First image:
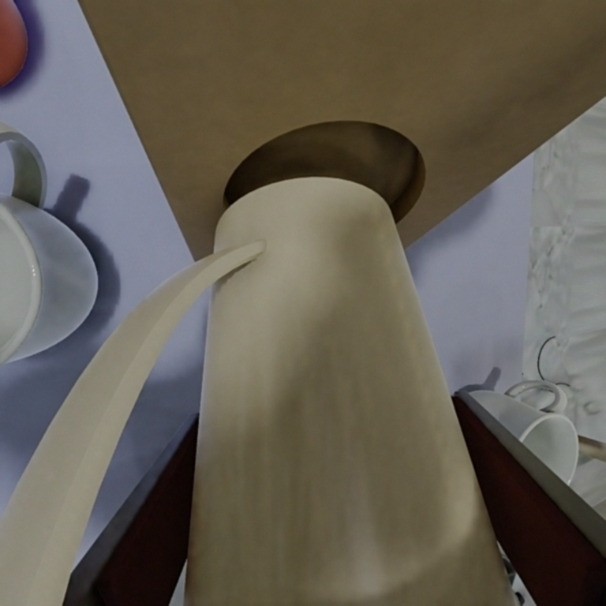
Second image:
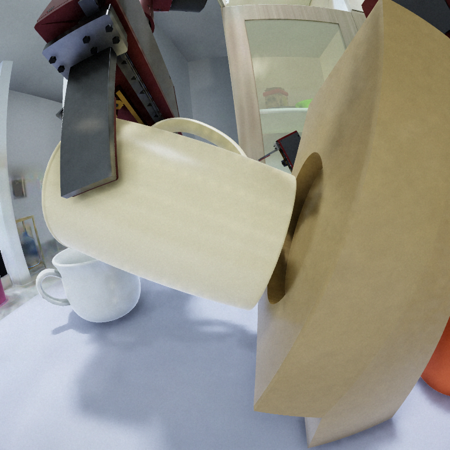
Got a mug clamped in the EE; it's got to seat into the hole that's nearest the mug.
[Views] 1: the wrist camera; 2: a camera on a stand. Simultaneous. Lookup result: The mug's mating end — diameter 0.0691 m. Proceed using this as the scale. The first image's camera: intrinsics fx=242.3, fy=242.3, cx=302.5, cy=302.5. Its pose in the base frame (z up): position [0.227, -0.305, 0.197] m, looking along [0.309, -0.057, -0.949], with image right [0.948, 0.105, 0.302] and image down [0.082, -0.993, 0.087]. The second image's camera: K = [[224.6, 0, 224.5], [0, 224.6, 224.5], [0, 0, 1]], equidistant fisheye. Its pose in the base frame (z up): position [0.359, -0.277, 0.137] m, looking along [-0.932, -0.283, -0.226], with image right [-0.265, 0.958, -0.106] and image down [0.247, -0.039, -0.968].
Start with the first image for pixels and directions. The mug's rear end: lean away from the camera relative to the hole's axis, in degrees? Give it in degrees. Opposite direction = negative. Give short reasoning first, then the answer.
If it were straight, the mug would be seen about 62° from end-on
It's seen about 59° from end-on
Its rear end leans 62 - 59 = 3° towards the camera, so its leading end points away from the camera
=> -3

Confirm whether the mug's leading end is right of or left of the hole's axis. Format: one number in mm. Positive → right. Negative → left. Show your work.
Leading end at (304, 242), hole at (322, 213)
Gap along the axis ≈ 5.9 mm
Pushed straight in, it lands at (302, 229)
Its miss has a component of 21.4 px left
Scale that way ≈ 2.55 px/mm
Offset = 21.4 / 2.55 = 8.4 mm
=> -8.4

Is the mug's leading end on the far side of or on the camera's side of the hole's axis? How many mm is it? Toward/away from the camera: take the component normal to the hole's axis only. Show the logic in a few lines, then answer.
The first image: leading end at (304, 242), hole at (322, 213)
The second image: leading end at (271, 243), hole at (291, 227)
Let g be the gap along the axis, d the offset away from the first image's camera, and s the offset to the right in the first image
s ≈ -8.4 mm
In the first image it looks 9.5 mm out along the axis: 0.83 g + 0.56 d + 0.03 s = 9.5
In the second image it looks 10.2 mm across the axis (down is positive): 0.98 d - 0.19 s = 10.2
Solving: g = 5.8 mm, d = 8.8 mm
=> far side, 8.8 mm
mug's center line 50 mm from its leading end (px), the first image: (318, 369)
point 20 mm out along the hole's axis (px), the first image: (329, 262)
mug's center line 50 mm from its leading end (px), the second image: (176, 211)
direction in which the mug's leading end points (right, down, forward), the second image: [0.94, 0.32, -0.10]
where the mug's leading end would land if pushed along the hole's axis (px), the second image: (282, 246)

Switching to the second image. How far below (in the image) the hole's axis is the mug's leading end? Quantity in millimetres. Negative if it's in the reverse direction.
9.9

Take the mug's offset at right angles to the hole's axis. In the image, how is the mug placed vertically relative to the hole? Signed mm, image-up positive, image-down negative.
-9.9 mm
